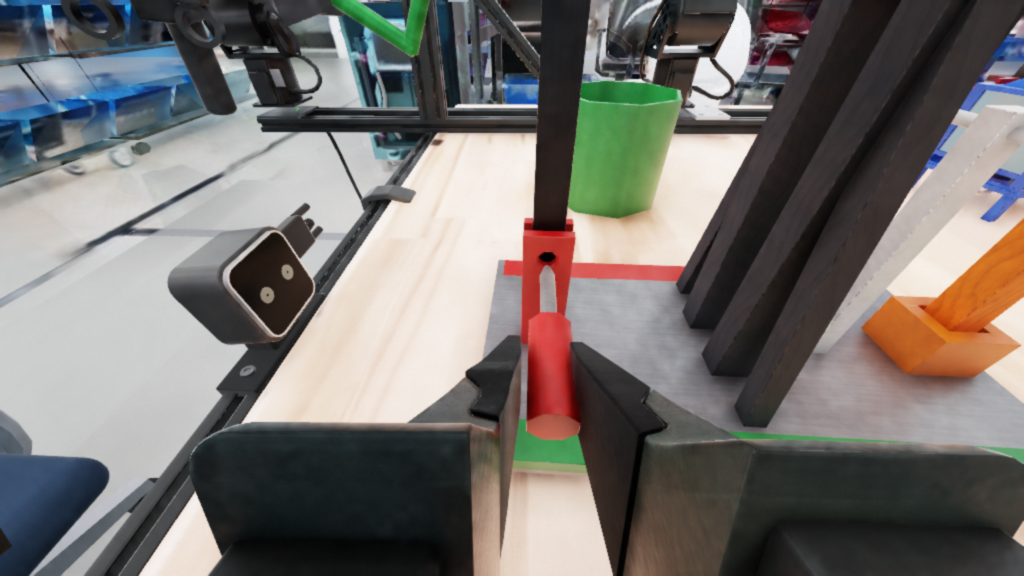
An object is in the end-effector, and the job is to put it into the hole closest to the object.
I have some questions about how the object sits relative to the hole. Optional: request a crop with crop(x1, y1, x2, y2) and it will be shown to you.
crop(480, 230, 580, 330)
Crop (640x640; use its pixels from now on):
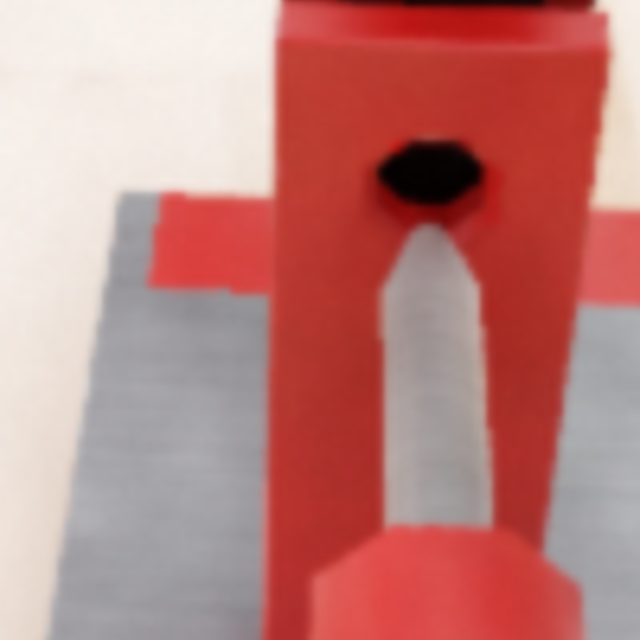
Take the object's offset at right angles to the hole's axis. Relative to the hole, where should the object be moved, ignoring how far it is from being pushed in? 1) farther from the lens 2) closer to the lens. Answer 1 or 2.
1
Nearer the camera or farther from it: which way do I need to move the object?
Farther from it.
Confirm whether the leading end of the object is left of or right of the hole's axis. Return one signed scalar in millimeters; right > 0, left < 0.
-0.3
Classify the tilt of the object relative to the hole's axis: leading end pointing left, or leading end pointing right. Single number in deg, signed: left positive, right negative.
0.5
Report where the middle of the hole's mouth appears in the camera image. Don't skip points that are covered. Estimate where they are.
(431, 193)
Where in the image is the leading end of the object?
(428, 237)
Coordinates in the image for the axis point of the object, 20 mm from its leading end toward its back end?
(436, 448)
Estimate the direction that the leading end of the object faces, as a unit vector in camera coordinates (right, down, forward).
[0.05, -0.66, 0.75]
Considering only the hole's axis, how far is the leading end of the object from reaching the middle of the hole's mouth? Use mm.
8.5 mm
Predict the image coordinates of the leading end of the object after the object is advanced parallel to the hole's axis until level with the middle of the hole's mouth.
(426, 162)
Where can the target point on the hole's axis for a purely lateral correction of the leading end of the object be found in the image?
(433, 269)
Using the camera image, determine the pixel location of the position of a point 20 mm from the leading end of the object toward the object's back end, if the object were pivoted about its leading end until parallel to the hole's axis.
(433, 444)
